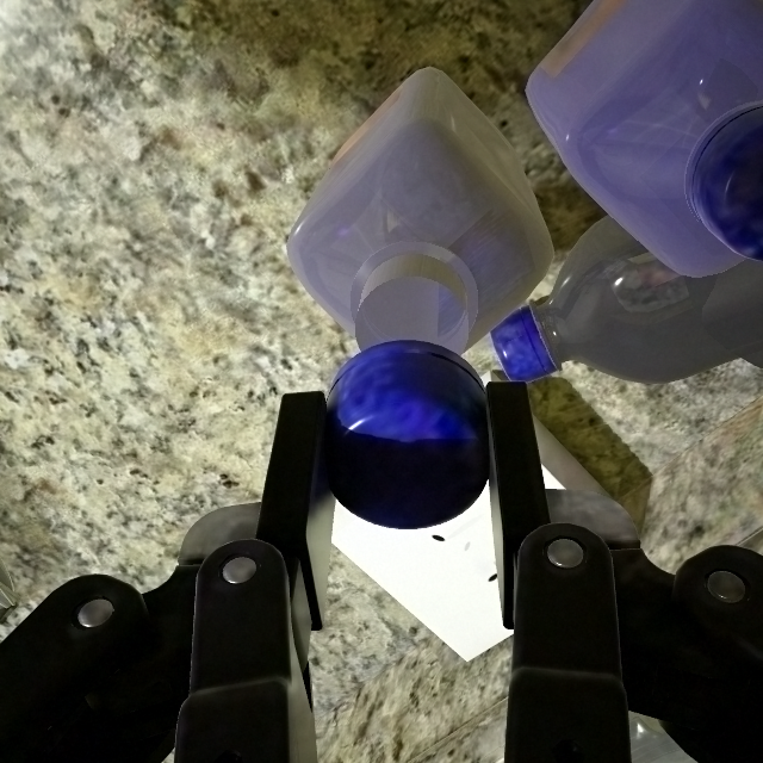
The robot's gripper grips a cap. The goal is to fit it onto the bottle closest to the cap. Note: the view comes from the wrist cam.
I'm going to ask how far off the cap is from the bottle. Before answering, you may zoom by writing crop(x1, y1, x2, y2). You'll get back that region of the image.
crop(170, 210, 500, 540)
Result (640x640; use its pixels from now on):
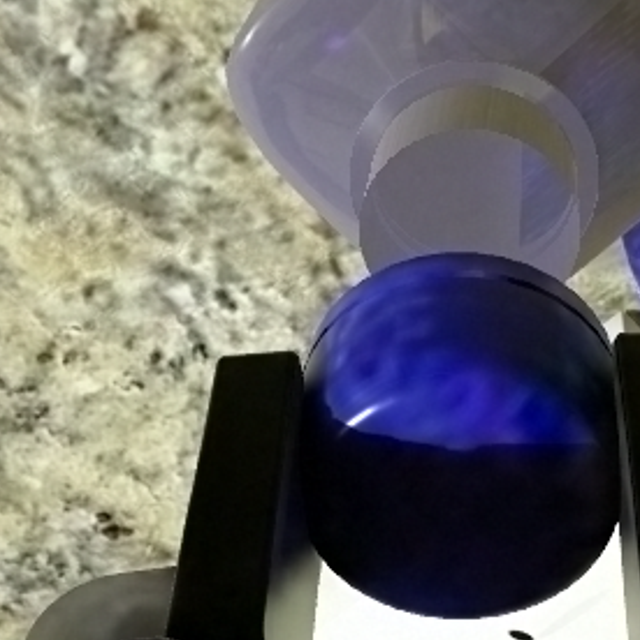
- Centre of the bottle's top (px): [469, 233]
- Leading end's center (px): [460, 385]
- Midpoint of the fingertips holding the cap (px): [458, 421]
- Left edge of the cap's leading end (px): [303, 377]
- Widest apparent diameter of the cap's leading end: 314 px
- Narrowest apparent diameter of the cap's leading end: 252 px
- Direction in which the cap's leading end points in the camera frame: [0.04, -0.56, 0.83]
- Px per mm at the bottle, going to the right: 8.6
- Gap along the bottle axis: 35 mm
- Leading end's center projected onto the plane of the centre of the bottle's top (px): [470, 240]
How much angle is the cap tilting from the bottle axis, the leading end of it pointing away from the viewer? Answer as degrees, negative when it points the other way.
-7
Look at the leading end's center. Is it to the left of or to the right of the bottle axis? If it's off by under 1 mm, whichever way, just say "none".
none
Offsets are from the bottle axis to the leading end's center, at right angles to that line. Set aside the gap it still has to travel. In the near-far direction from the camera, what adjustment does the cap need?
Move it nearer the camera.
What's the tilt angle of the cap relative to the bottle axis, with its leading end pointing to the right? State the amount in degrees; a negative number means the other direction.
-2
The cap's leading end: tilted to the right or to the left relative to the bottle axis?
Left
